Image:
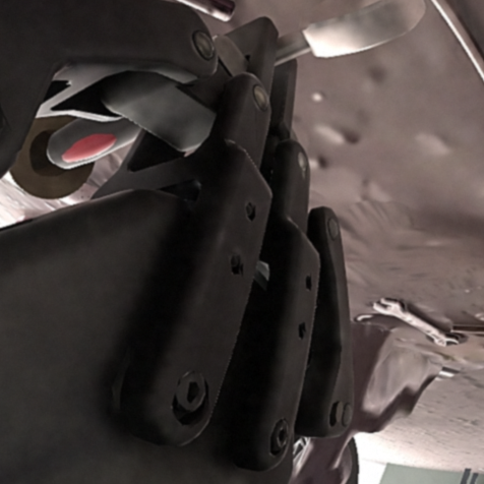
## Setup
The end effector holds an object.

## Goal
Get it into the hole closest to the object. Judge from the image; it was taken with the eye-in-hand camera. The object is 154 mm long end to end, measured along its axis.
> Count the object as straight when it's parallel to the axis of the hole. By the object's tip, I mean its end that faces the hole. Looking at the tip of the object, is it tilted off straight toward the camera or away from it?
Toward
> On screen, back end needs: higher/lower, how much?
Lower, 20°
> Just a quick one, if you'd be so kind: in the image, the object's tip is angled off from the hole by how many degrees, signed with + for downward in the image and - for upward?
+20°
